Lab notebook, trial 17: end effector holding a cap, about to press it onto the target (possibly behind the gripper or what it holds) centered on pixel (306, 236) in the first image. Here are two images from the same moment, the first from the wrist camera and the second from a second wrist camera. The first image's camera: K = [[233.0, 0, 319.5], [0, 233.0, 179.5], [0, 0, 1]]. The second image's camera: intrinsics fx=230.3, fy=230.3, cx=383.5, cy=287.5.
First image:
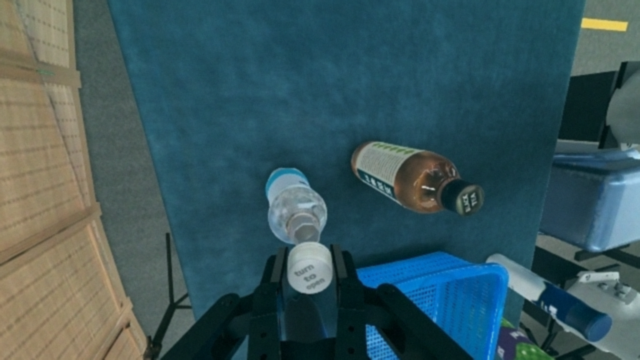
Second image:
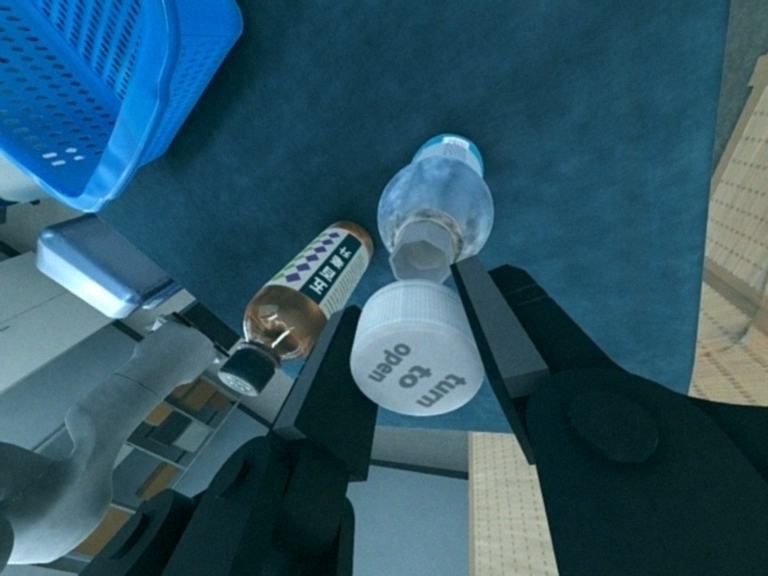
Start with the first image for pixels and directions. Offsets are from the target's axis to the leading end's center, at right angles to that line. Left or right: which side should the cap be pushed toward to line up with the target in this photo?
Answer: right
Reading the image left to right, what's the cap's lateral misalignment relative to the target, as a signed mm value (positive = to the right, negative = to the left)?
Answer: -4.1 mm
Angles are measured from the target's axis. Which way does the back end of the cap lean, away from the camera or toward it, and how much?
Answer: Away from the camera, 2.0 degrees.
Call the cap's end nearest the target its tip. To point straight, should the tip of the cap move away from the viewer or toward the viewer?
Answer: away
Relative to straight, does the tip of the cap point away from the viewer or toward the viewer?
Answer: toward
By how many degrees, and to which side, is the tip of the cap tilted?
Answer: 13.0° to the right
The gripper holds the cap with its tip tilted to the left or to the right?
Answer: The tip is tilted to the right.
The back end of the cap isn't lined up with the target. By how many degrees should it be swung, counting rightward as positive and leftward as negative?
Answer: +13.0°
